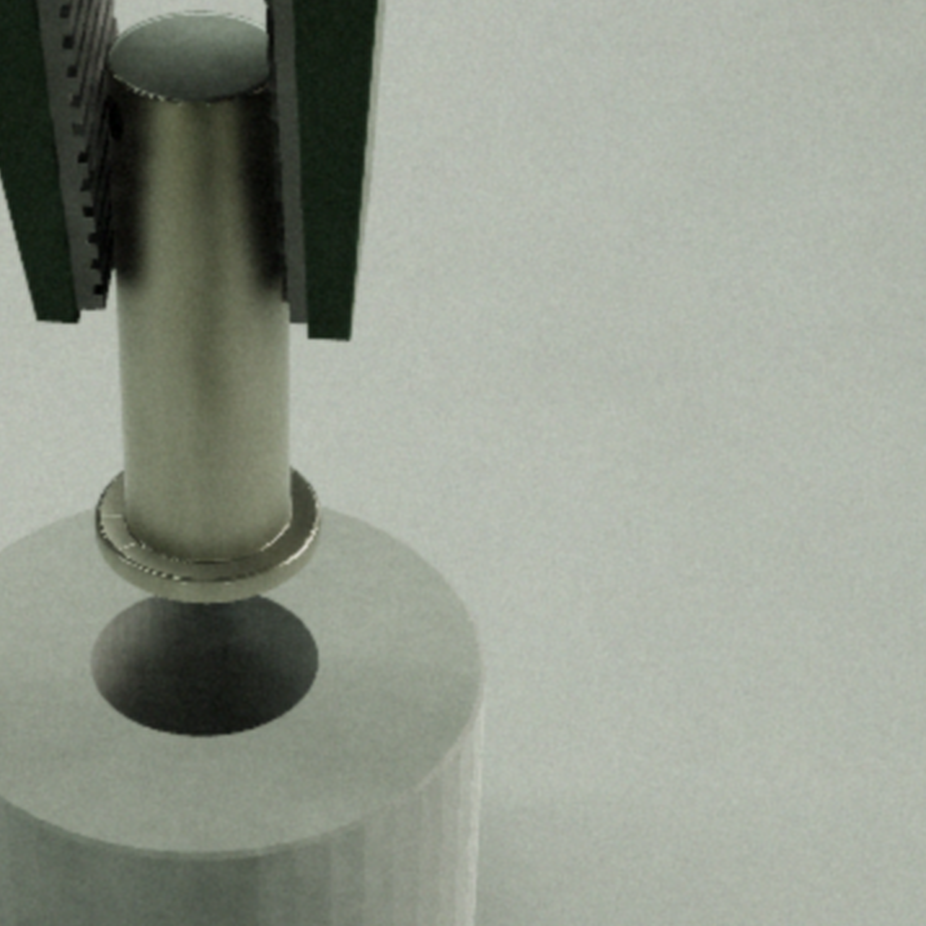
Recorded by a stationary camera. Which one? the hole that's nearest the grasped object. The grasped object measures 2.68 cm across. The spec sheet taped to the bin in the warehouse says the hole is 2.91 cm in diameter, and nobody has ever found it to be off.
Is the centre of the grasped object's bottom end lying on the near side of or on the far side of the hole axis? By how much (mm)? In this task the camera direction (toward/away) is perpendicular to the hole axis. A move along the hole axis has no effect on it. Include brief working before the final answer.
Lower end at (208, 533), hole at (204, 659)
Gap along the axis ≈ 29.7 mm
Pushed straight in, it lands at (212, 719)
Its miss has a component of 59.9 px to the near side
Scale that way ≈ 5.24 px/mm
Offset = 59.9 / 5.24 = 11.4 mm
Answer: 11.4 mm to the near side
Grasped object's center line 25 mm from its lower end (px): (204, 362)
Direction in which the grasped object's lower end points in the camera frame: [0.02, 0.77, 0.64]
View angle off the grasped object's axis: 51 degrees
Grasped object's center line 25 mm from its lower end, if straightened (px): (204, 362)
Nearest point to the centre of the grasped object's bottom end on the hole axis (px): (200, 475)
